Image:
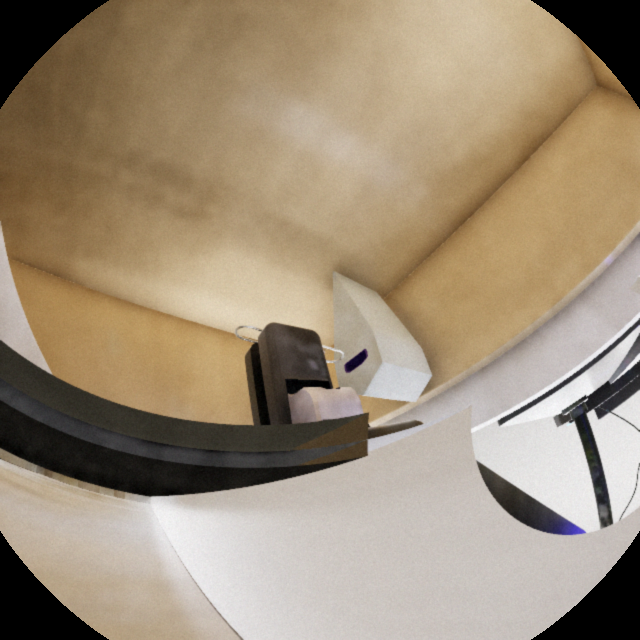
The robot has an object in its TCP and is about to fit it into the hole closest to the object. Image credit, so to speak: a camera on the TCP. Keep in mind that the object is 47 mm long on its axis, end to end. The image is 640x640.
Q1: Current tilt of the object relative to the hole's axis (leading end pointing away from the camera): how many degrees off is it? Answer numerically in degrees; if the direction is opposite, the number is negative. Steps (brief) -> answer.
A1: If it were straight, the object would be seen about 52° from end-on
It's seen about 52° from end-on
Its rear end leans 52 - 52 = 0°
Answer: 0

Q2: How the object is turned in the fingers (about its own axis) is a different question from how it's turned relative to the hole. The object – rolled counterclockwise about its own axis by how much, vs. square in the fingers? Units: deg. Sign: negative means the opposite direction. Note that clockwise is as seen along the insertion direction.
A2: -2

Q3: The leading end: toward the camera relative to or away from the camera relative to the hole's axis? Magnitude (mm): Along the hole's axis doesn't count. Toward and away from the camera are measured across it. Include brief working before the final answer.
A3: Leading end at x=342, y=358, hole at x=355, y=361
Gap along the axis ≈ 11.9 mm
Pushed straight in, it lands at x=361, y=364
Its miss has a component of 6.4 px toward the camera
Scale that way ≈ 1.44 px/mm
Offset = 6.4 / 1.44 = 4.4 mm
Answer: Toward, 4.4 mm

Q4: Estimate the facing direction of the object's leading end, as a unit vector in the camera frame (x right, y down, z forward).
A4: [0.81, 0.30, 0.51]

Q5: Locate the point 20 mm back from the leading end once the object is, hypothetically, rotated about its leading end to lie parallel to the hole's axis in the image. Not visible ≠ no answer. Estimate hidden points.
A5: x=302, y=348

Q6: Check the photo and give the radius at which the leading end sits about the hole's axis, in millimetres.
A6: 4.5 mm
